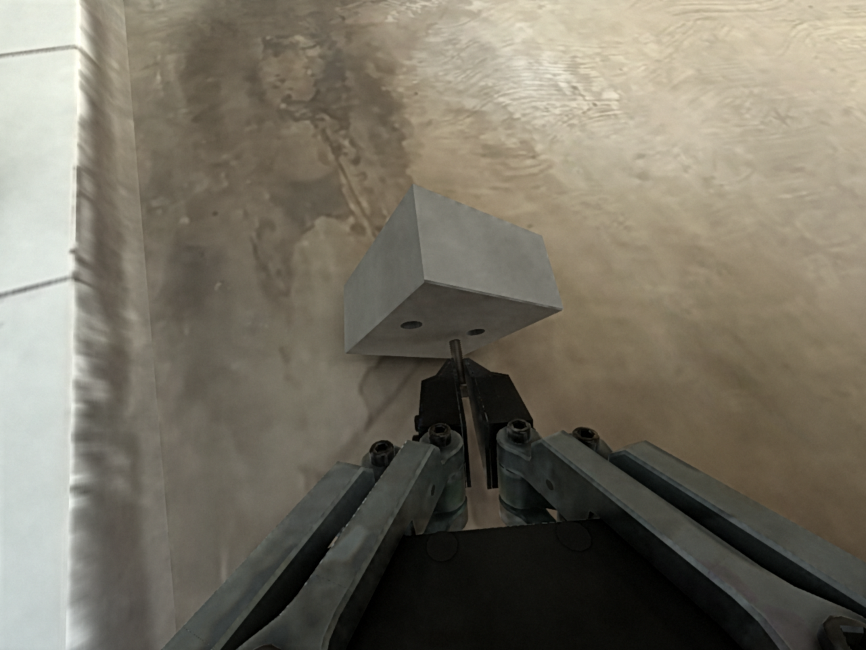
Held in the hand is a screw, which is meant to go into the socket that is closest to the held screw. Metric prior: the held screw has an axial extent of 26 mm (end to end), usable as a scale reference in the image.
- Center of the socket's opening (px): (475, 332)
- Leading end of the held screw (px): (454, 340)
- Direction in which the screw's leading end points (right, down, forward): [-0.12, -0.93, 0.34]
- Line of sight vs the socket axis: 72 degrees
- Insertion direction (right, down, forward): [-0.12, -0.93, 0.35]
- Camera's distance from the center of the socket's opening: 14.4 cm

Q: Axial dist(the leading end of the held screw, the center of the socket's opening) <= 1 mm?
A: No
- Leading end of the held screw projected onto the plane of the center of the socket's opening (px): (453, 334)
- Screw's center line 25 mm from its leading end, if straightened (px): (462, 395)

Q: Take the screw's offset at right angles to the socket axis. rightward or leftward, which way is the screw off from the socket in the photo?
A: leftward

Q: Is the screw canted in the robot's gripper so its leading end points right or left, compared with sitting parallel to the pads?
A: Left

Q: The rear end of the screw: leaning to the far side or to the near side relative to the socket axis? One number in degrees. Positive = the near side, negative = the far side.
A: -1

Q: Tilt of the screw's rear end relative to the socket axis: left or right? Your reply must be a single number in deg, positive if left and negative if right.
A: 0
